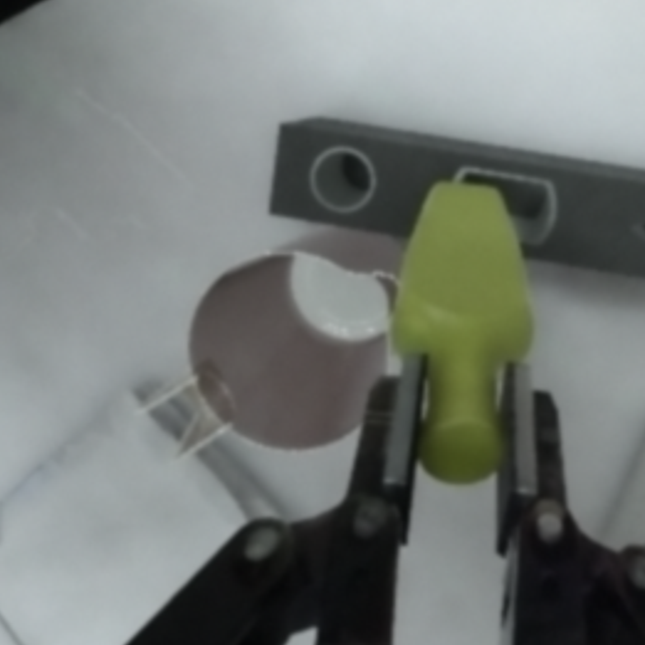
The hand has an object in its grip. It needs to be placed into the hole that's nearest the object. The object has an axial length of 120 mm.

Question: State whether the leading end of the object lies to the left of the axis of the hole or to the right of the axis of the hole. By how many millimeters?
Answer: 15.7 mm left

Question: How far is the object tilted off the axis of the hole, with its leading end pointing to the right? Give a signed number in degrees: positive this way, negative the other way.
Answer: -5

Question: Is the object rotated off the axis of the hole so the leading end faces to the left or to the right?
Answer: Left

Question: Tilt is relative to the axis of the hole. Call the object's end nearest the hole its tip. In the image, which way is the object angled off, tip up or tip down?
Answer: Tip up
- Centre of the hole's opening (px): (501, 206)
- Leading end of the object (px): (464, 207)
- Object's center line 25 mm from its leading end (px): (464, 238)

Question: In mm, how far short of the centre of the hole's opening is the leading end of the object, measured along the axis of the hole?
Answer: Hard to tell from nearly end-on: probably 0 to 19 mm. A look from the side would settle it.
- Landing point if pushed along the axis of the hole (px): (465, 204)
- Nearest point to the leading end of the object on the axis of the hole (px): (500, 209)
